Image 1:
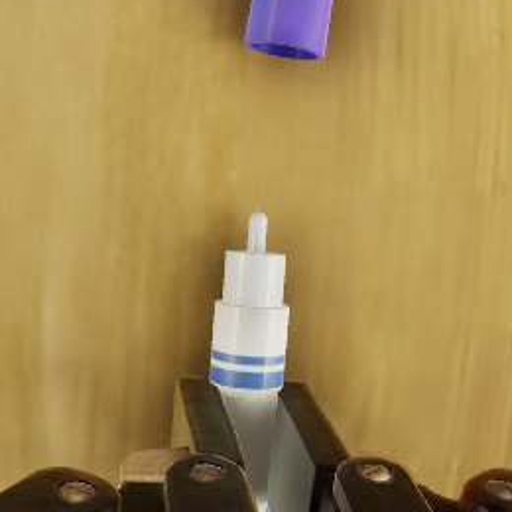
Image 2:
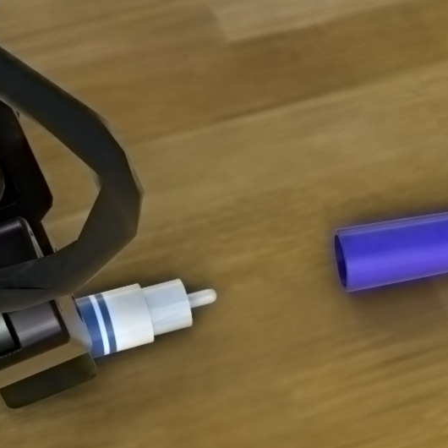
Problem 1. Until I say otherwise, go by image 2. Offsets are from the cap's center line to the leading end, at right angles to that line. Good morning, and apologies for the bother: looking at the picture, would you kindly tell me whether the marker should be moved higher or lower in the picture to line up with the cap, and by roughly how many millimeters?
Higher, by 2.6 mm

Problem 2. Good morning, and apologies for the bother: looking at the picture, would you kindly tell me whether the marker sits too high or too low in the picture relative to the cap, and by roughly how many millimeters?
Too low, by 2.6 mm

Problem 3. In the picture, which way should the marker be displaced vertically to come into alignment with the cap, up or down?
Up

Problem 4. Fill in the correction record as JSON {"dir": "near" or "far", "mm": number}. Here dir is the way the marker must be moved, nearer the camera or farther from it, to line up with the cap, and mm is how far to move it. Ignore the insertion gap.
{"dir": "near", "mm": 1.4}

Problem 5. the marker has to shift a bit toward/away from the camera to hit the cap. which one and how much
toward, 1.4 mm

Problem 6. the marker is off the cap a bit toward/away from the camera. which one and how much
away, 1.4 mm

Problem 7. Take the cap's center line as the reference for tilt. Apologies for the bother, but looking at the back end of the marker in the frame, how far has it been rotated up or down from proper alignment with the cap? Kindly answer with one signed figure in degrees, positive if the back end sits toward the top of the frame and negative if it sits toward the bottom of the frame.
-5°

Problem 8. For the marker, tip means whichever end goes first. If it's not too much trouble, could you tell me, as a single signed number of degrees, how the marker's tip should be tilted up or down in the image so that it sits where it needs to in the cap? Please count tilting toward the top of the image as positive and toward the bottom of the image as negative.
-5°

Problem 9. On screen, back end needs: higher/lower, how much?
Higher, 5°

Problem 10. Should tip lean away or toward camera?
toward

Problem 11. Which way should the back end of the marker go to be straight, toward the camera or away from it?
Away from the camera, by 6°.
